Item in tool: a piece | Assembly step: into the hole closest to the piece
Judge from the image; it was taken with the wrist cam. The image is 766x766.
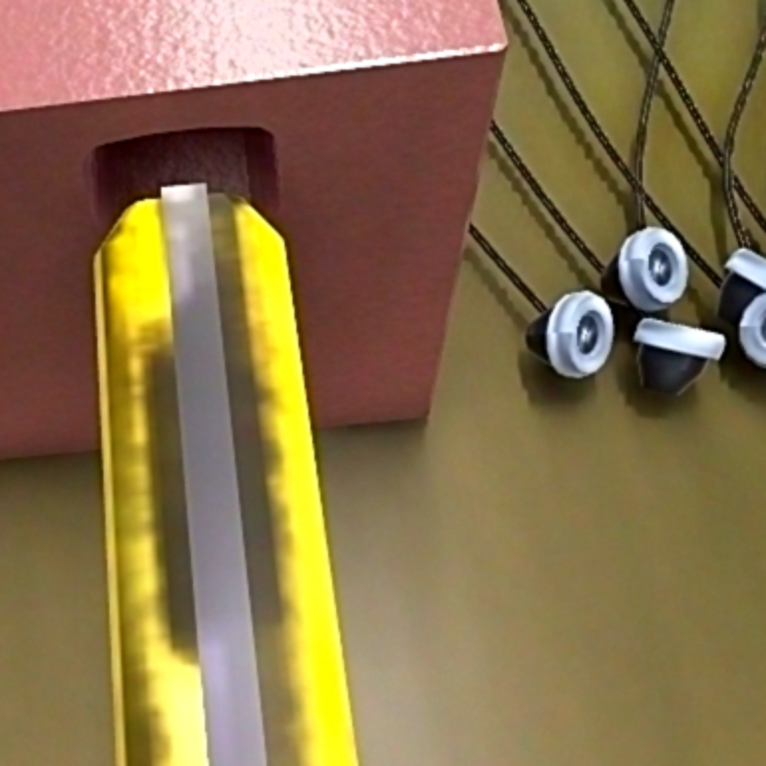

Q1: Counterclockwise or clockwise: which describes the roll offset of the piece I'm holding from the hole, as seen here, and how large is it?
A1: Clockwise, 3°.
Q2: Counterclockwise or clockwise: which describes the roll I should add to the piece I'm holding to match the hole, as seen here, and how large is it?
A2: Counterclockwise, 3°.
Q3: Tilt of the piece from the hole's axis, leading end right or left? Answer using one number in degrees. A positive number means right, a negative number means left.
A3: -1
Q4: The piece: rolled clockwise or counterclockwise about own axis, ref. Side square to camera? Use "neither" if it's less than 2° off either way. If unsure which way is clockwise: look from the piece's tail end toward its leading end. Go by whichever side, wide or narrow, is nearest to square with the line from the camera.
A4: neither
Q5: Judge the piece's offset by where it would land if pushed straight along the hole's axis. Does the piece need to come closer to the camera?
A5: No.
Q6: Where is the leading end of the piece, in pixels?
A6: [186, 230]
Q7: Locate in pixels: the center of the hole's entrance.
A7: [184, 184]
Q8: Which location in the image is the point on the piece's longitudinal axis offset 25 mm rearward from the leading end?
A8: [205, 436]
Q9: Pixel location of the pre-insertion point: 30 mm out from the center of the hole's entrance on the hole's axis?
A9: [199, 408]
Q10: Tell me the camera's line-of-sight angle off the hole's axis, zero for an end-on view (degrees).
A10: 43
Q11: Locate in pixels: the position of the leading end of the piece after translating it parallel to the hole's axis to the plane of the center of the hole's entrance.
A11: [181, 149]
